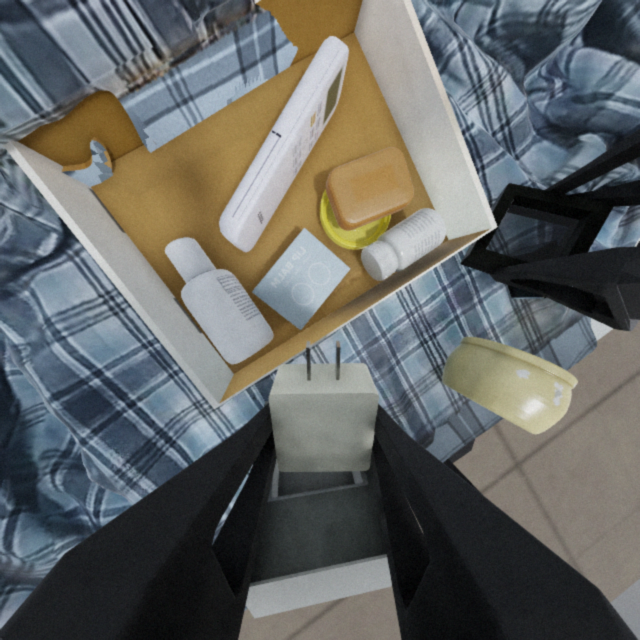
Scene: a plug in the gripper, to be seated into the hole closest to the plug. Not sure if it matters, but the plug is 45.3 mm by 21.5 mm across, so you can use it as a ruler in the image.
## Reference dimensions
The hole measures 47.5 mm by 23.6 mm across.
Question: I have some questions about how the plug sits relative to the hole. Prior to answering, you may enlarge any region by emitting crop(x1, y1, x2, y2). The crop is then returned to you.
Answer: crop(220, 320, 430, 530)
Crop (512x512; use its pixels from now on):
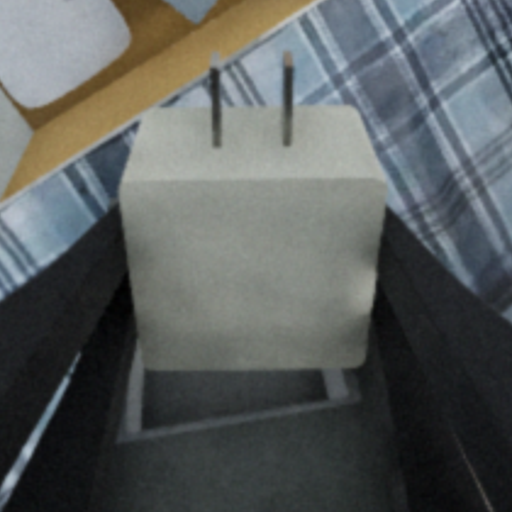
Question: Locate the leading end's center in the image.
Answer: (252, 318)
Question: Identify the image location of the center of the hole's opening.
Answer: (233, 352)
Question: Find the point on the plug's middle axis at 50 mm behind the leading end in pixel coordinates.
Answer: (251, 133)
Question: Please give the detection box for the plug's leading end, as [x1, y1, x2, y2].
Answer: [144, 274, 363, 373]
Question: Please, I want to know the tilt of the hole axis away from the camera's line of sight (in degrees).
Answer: 27°
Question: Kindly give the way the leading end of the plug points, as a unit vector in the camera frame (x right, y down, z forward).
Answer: [0.01, 0.93, 0.36]
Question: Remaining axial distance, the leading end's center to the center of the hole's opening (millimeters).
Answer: 11.6 mm
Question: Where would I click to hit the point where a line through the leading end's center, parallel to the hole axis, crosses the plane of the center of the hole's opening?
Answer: (252, 348)
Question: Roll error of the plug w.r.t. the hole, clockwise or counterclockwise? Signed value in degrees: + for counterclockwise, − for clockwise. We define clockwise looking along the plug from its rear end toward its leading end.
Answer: -7
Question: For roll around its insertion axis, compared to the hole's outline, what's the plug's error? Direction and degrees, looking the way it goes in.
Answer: Clockwise 7°
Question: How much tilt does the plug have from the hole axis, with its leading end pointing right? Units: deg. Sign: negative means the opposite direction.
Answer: 0
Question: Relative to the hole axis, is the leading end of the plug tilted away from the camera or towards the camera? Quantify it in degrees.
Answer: Towards, 4°
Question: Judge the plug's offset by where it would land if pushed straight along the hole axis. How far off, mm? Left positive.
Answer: -4.5 mm
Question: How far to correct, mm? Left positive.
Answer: 4.5 mm
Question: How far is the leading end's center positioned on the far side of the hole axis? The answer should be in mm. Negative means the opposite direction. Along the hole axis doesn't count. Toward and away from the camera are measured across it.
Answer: 0.6
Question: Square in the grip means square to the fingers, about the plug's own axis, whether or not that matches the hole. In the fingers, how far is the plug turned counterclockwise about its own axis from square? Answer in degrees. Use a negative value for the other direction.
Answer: 3
